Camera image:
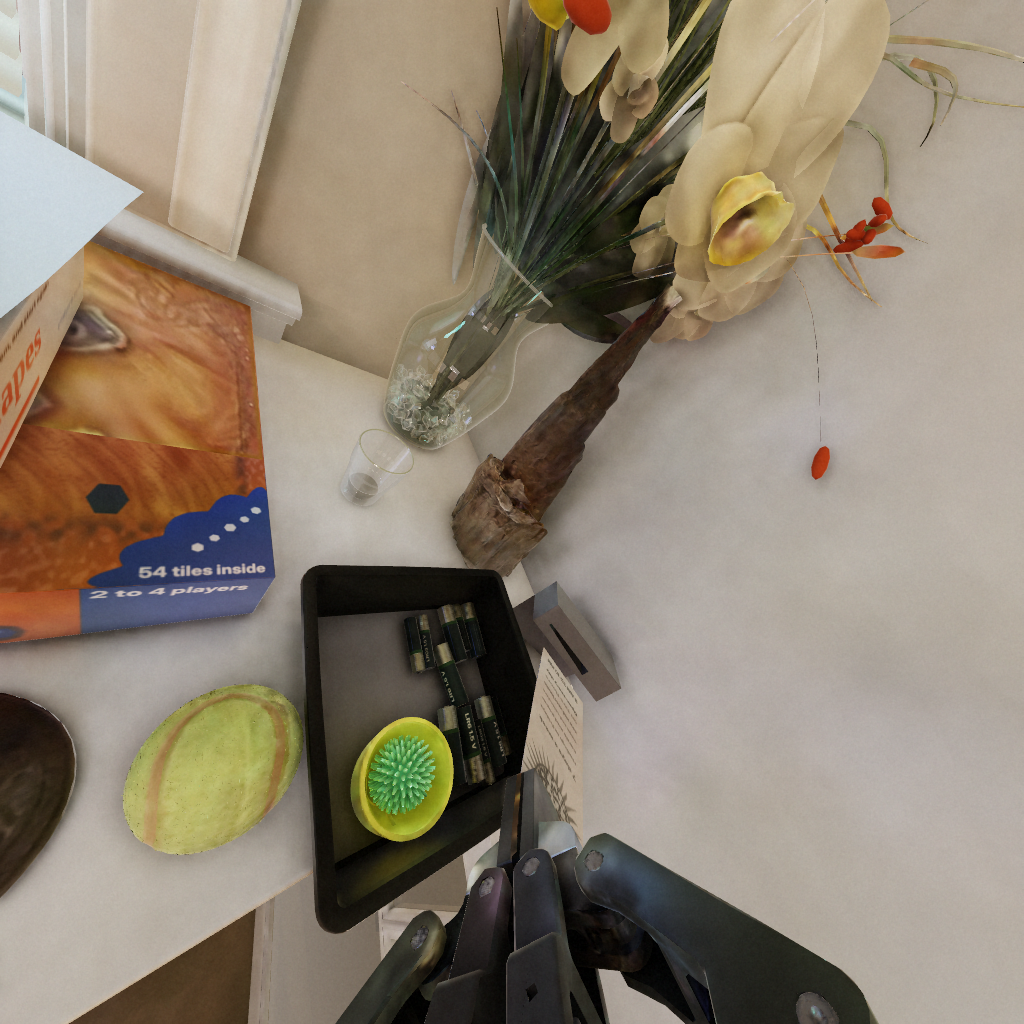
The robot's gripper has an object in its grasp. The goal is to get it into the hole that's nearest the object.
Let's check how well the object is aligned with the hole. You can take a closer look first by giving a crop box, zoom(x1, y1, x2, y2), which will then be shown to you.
zoom(390, 600, 780, 990)
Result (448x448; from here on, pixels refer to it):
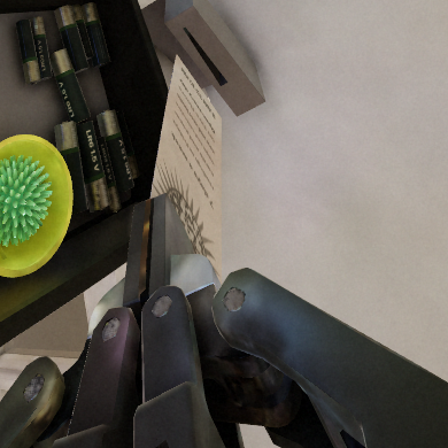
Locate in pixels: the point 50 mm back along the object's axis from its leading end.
(196, 124)
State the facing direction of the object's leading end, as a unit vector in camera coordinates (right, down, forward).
[0.17, 0.01, 0.99]
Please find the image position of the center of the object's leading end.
(198, 86)
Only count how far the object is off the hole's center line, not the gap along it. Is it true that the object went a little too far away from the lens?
Yes
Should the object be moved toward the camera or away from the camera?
toward the camera
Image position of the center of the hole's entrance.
(205, 55)
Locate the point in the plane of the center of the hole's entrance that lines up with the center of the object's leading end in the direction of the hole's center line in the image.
(197, 57)
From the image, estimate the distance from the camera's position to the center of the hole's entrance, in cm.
33.8 cm
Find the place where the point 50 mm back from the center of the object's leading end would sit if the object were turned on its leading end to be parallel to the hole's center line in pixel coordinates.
(202, 145)
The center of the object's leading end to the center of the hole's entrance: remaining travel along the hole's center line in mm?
32.0 mm
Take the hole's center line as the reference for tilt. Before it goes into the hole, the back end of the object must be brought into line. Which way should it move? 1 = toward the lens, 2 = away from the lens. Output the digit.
2
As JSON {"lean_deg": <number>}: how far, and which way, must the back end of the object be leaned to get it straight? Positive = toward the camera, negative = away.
{"lean_deg": -15}
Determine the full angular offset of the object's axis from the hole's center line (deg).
15 degrees
